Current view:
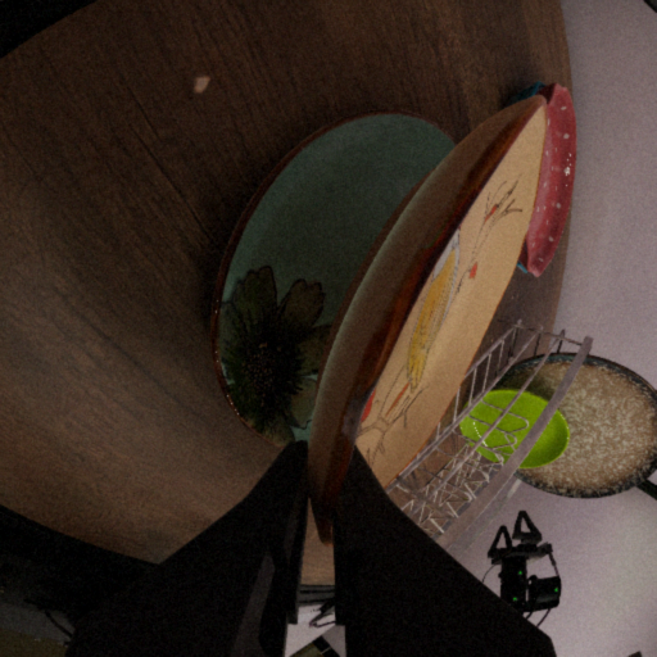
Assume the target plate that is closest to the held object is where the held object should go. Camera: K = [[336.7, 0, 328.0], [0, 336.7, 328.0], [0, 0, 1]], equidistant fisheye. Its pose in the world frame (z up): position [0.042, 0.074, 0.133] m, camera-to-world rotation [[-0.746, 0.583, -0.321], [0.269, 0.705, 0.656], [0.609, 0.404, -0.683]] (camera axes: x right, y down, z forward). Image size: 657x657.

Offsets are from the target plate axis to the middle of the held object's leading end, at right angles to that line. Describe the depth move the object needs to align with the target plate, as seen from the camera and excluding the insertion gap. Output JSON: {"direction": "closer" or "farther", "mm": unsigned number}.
{"direction": "farther", "mm": 23}

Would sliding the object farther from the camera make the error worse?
No

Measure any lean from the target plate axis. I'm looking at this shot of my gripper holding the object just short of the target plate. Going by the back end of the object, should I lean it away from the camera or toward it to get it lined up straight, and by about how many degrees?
Toward the camera, 16.0°

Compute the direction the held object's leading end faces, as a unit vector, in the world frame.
[0.17, -0.22, -0.96]

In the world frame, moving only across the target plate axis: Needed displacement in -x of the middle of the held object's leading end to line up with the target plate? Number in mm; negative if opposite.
13

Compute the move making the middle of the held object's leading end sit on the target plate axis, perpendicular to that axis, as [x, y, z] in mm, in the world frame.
[-12.9, 18.8, 0.0]

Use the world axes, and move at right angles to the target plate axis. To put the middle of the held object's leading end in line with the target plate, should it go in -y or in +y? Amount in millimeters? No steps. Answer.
+y, 19 mm
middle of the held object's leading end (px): x=416, y=312
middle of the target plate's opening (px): x=390, y=302
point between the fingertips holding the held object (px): x=321, y=456
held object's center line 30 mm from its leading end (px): x=476, y=343
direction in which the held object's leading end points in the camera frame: [-0.77, -0.45, 0.46]
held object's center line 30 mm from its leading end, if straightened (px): x=472, y=340
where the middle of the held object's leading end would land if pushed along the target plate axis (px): x=368, y=288
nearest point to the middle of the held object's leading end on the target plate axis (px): x=436, y=325
